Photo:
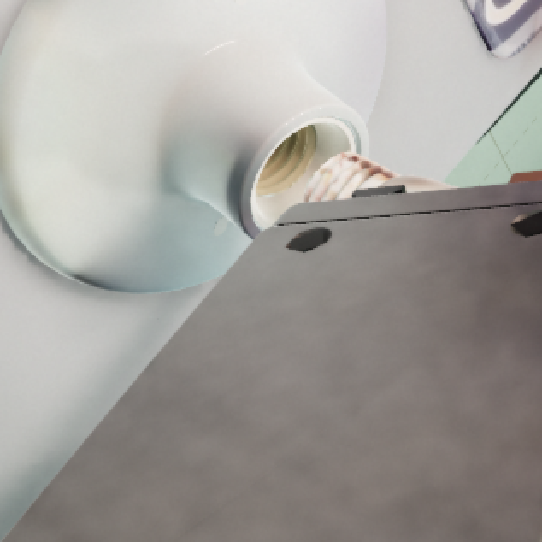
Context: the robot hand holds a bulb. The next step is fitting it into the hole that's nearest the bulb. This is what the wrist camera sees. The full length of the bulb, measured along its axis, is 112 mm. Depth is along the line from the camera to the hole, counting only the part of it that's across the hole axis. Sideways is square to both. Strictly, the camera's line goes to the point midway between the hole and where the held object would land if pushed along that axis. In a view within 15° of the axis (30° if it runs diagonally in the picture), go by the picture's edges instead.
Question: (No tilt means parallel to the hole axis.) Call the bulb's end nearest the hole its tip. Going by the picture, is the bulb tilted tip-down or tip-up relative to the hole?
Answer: tip-down

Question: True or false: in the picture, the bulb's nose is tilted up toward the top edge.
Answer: False

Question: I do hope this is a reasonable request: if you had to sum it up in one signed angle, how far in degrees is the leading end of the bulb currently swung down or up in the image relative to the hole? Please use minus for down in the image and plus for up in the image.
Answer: -7°
